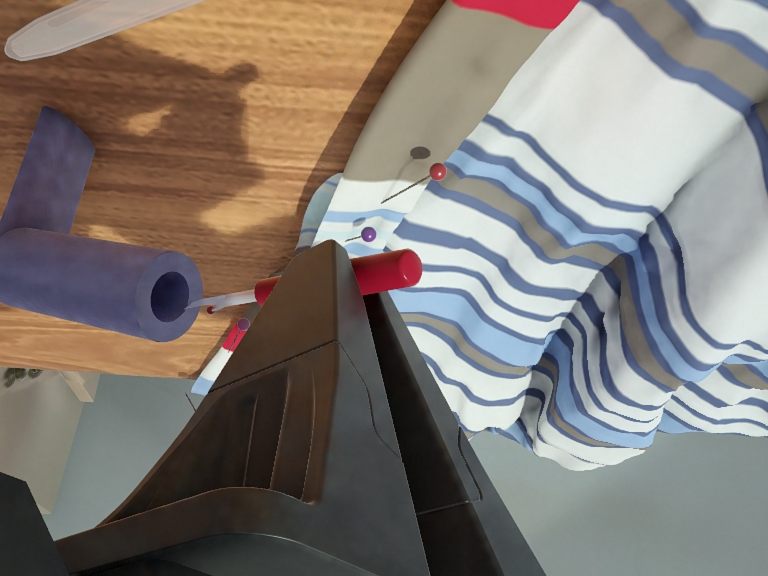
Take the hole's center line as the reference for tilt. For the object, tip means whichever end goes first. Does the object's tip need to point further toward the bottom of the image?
No

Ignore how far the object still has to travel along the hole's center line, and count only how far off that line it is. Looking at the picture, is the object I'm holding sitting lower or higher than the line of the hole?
lower

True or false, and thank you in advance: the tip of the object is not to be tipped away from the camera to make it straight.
True

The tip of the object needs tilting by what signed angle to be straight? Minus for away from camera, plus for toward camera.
+13°

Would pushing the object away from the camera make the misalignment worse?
Yes

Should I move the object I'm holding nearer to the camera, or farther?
I should move it nearer.
